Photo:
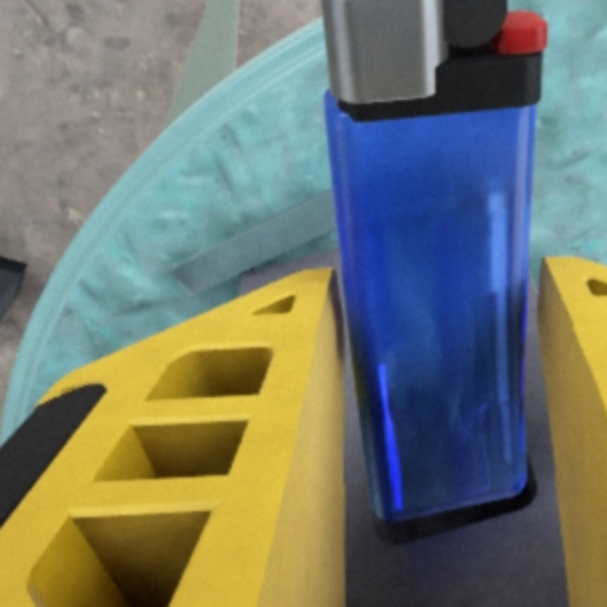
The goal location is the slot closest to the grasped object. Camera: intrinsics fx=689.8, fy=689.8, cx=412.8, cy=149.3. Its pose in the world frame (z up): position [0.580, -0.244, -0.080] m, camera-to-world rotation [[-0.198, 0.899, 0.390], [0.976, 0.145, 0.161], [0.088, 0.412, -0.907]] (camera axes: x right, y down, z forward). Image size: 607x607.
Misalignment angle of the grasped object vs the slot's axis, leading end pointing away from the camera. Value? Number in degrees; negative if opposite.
+3
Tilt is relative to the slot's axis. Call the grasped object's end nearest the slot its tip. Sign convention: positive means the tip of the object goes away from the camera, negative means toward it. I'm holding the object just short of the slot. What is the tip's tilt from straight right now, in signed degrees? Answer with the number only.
3
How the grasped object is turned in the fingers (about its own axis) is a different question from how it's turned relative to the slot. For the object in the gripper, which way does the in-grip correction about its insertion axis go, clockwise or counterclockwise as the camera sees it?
clockwise
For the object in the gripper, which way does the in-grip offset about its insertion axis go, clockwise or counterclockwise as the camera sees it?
counterclockwise
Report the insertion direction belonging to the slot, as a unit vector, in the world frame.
[0.90, 0.44, 0.00]
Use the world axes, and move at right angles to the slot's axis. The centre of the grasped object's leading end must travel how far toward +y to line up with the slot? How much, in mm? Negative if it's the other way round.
0
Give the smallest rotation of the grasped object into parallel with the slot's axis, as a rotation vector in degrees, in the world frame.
[1, -1, 12]
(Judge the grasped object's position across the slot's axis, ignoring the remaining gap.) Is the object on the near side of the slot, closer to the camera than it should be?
Yes
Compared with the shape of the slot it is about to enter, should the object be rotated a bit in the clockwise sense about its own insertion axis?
Yes
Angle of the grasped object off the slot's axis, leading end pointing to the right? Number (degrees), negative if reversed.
-12
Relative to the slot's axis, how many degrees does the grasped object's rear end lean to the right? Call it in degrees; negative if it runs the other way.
+12
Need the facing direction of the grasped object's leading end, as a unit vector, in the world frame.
[0.97, 0.24, -0.02]
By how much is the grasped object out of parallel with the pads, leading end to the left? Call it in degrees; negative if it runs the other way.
0
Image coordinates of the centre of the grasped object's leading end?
(446, 482)
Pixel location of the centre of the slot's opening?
(453, 492)
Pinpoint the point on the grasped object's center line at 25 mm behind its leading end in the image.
(443, 362)
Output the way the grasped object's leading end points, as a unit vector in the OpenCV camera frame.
[0.04, 0.90, 0.44]
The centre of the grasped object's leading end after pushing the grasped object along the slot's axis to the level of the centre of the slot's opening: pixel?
(454, 503)
